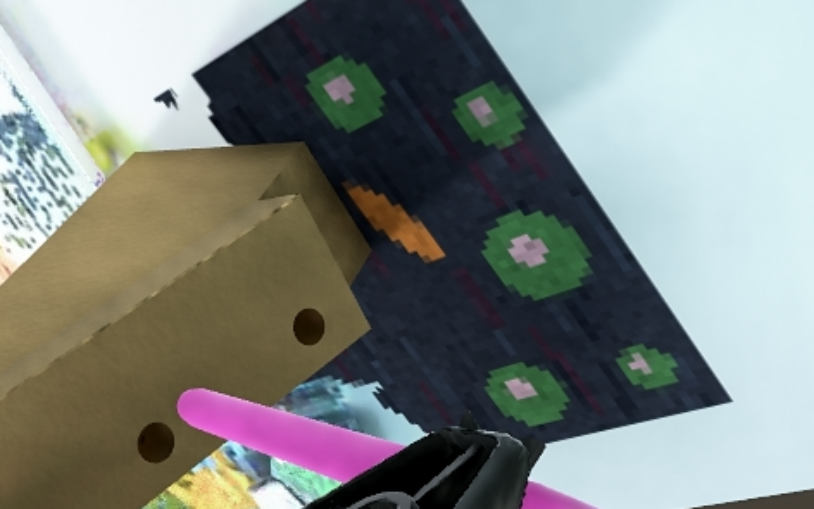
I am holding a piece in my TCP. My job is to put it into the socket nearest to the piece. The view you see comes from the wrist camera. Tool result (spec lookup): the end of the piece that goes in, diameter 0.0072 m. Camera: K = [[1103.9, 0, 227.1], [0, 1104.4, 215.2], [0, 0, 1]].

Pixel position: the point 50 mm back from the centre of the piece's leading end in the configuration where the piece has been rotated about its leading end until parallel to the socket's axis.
(340,430)
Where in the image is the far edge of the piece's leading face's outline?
(207,408)
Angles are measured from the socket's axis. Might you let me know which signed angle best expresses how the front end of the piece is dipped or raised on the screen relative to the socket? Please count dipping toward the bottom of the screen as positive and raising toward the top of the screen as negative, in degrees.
-3.3°
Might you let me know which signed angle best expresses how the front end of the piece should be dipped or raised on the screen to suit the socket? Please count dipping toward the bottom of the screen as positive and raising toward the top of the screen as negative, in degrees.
+3.3°
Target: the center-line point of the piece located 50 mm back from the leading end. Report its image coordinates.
(315,445)
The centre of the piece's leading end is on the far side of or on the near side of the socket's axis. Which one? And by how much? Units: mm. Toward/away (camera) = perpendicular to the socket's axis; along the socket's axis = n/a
Near side, 8.9 mm
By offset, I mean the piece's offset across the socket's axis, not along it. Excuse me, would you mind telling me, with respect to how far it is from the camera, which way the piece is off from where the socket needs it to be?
Too near the camera
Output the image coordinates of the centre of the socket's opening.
(156,442)
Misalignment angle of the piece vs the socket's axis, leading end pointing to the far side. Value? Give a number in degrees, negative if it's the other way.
4.1
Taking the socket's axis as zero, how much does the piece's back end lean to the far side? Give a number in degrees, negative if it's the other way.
-4.1
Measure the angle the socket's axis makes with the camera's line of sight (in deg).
25.1°
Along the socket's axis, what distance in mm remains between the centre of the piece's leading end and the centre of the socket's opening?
31.1 mm
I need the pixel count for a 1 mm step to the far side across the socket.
4.2
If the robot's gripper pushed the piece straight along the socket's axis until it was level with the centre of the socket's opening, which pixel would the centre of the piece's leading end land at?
(127,394)
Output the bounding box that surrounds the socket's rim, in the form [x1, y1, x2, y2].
[137, 421, 174, 463]
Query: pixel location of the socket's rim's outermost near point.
(137,438)
